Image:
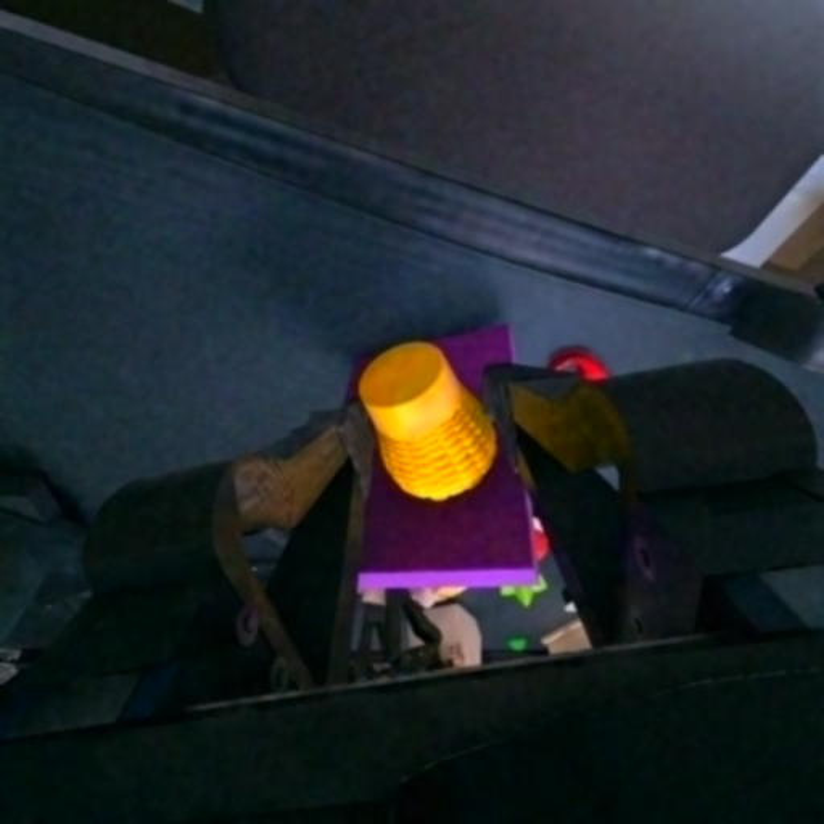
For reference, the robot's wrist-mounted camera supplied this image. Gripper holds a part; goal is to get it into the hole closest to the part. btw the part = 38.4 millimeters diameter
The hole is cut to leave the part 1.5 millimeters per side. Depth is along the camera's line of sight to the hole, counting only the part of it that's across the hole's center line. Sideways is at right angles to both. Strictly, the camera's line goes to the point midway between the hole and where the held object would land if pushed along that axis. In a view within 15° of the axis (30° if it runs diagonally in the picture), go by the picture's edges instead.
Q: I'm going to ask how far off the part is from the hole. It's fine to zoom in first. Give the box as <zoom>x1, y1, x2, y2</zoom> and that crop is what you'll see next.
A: <zoom>300, 370, 610, 680</zoom>
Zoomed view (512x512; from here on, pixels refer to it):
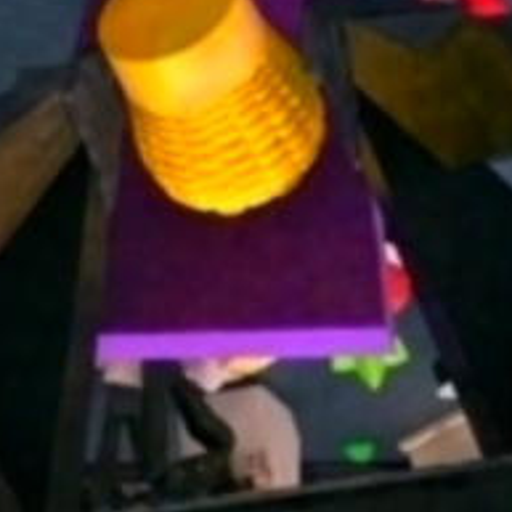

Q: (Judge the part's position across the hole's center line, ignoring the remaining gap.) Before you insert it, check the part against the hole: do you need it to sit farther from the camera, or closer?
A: Farther

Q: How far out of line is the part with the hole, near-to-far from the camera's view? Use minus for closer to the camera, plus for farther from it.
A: -10.6 mm
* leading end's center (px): (236, 135)
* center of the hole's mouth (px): (237, 136)
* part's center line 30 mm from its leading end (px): (185, 40)
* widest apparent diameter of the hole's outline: 173 px
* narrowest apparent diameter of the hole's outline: 137 px
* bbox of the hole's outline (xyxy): [158, 69, 323, 216]
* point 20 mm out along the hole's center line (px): (209, 86)
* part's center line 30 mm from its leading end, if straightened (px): (185, 43)
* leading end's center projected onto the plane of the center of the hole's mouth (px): (255, 169)
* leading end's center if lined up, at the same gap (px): (218, 102)
